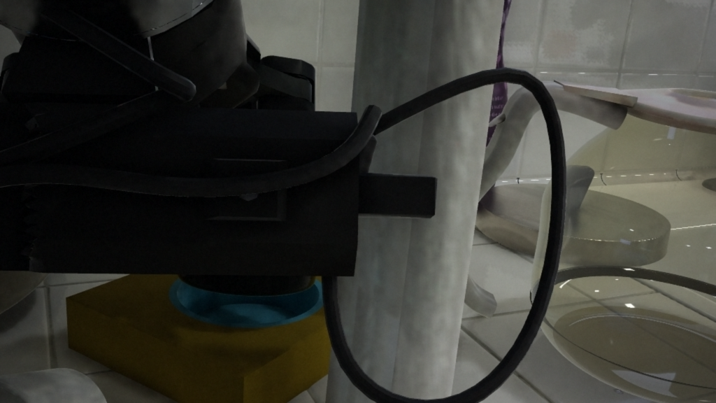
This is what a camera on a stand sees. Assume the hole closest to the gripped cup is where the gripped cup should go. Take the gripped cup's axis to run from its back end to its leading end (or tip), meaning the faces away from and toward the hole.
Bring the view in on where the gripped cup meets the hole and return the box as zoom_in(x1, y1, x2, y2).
zoom_in(70, 133, 340, 403)
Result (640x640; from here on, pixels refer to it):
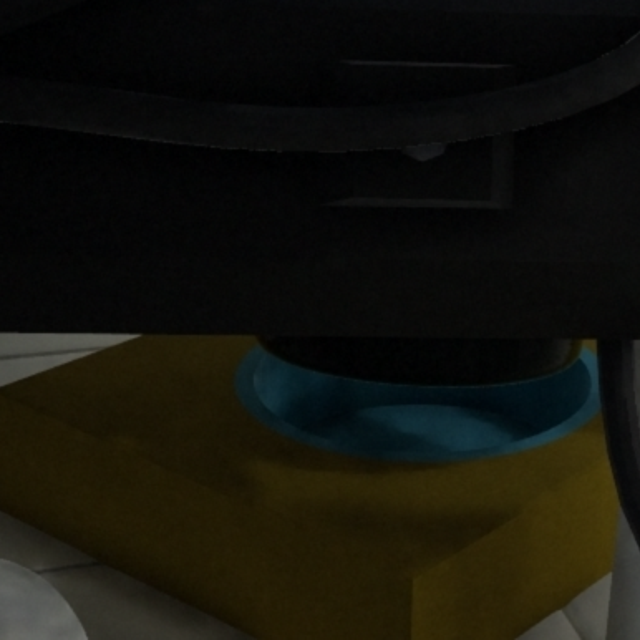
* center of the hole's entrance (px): (425, 375)
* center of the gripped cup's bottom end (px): (419, 351)
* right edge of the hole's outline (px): (591, 377)
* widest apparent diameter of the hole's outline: 337 px
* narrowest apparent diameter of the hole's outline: 139 px
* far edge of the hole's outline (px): (426, 311)
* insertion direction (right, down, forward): [-0.07, 0.95, 0.29]
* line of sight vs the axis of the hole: 65.5°
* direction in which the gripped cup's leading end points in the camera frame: [-0.09, 0.99, 0.10]
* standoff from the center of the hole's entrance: 12 mm
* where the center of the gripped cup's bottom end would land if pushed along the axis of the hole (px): (417, 401)
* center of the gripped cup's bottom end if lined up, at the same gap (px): (426, 327)
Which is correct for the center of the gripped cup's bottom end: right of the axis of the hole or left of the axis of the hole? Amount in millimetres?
left, 1 mm
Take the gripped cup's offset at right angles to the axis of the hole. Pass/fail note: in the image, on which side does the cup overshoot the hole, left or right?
Left
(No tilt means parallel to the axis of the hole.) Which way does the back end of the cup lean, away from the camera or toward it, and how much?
Away from the camera, 11.1 degrees.
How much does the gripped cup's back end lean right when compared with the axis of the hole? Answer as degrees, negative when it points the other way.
2.4
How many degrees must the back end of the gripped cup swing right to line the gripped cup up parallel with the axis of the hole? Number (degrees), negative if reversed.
-2.4
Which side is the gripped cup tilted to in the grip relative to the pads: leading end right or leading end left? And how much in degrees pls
Unclear from this view: somewhere between 15.0° left and 18.0° right. I'd look again from closer, or from another side.
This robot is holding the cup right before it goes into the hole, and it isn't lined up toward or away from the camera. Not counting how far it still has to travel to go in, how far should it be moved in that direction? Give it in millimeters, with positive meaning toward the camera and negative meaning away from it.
-13 mm
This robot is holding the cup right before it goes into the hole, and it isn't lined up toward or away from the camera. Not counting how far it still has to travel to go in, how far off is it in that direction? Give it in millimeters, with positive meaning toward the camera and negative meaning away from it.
+13 mm
